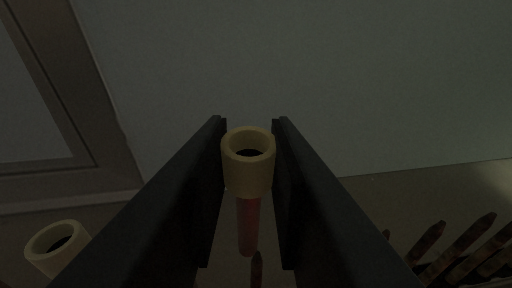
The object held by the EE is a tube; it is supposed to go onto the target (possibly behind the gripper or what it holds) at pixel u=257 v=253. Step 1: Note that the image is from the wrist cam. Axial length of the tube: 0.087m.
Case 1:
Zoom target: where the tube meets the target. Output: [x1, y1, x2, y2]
[190, 180, 290, 280]
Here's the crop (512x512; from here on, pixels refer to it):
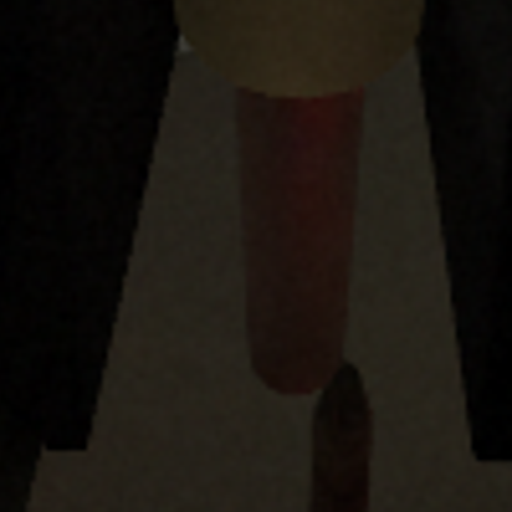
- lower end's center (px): [296, 344]
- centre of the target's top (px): [344, 375]
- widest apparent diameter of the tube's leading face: 100 px
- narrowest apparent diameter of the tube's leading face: 95 px
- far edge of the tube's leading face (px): [298, 296]
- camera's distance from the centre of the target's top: 16.0 cm
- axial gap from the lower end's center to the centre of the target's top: 14.1 mm
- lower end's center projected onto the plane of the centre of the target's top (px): [296, 402]
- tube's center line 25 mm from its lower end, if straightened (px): [296, 222]
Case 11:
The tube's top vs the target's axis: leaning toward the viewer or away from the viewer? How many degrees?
5.2 degrees toward
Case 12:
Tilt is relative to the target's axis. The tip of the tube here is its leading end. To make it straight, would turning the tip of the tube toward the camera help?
Yes
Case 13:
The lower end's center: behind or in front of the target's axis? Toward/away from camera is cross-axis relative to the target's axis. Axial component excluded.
in front
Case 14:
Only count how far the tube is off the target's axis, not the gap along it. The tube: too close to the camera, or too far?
Too close
